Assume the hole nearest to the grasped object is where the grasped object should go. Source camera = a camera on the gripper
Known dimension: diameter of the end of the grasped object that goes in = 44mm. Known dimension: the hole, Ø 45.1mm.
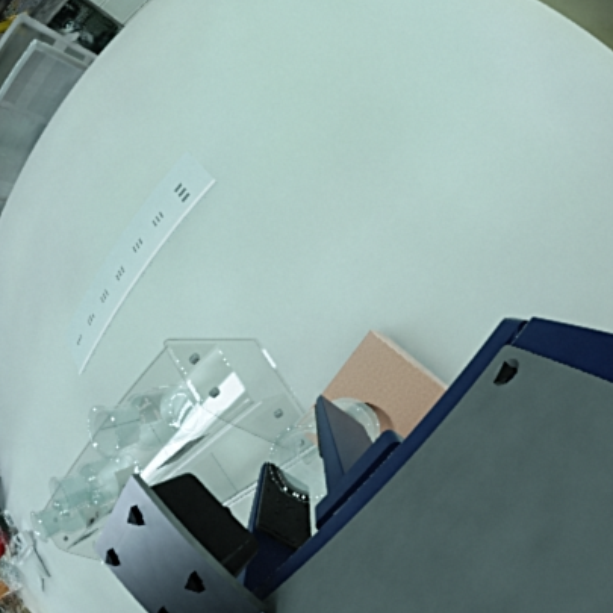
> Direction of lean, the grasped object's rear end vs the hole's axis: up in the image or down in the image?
Up

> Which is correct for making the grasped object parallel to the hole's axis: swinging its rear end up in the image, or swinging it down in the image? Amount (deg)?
Down, 5 degrees

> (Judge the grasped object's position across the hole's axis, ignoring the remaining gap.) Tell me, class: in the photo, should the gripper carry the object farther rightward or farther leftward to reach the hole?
It should carry it farther rightward.

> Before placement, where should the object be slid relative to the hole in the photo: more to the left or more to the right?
It should be slid more to the right.

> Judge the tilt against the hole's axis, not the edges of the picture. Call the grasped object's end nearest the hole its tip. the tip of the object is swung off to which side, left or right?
left

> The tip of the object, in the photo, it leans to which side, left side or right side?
left

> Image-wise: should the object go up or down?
Down

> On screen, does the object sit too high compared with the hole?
Yes
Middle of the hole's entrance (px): (364, 433)
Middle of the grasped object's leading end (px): (348, 429)
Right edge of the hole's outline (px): (395, 434)
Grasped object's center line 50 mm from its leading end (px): (329, 445)
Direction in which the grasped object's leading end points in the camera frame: [0.23, 0.00, 0.97]

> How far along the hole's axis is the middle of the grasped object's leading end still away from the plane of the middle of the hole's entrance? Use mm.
Can't tell exactly from this far: about 9 to 35 mm. A closer look would settle it.
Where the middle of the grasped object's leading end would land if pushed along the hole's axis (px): (355, 423)
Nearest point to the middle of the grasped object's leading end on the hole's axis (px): (358, 440)
